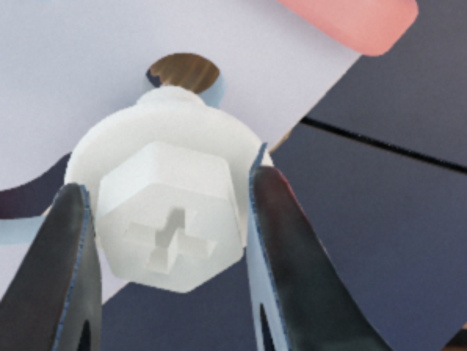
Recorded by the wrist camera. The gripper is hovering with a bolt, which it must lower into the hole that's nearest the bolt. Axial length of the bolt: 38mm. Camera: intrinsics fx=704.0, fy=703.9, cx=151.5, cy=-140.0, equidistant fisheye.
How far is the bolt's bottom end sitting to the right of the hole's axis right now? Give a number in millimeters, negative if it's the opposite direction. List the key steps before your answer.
Leading end at (168, 112), hole at (183, 88)
Gap along the axis ≈ 1.6 mm
Pushed straight in, it lands at (168, 108)
Its miss has a component of 14.6 px left
Scale that way ≈ 5.3 px/mm
Offset = 14.6 / 5.3 = 2.8 mm
=> -2.8

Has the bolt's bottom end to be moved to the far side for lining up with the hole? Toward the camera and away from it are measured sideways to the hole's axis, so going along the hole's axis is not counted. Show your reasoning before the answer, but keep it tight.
Leading end at (168, 112), hole at (183, 88)
Gap along the axis ≈ 1.6 mm
Pushed straight in, it lands at (168, 108)
Its miss has a component of 20.0 px to the far side
Scale that way ≈ 4.4 px/mm
Offset = 20.0 / 4.4 = 4.5 mm
=> no

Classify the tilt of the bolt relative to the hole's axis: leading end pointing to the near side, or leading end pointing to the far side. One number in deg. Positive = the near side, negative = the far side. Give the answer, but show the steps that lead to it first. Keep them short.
If it were straight, the bolt would be seen about 33° from end-on
It's seen about 30° from end-on
Its rear end leans 33 - 30 = 3° to the near side, so its leading end points to the far side
=> -3
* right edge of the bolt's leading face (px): (202, 112)
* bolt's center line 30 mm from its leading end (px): (167, 208)
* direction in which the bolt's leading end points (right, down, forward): [0.02, -0.17, 0.99]
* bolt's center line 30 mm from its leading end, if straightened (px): (165, 217)
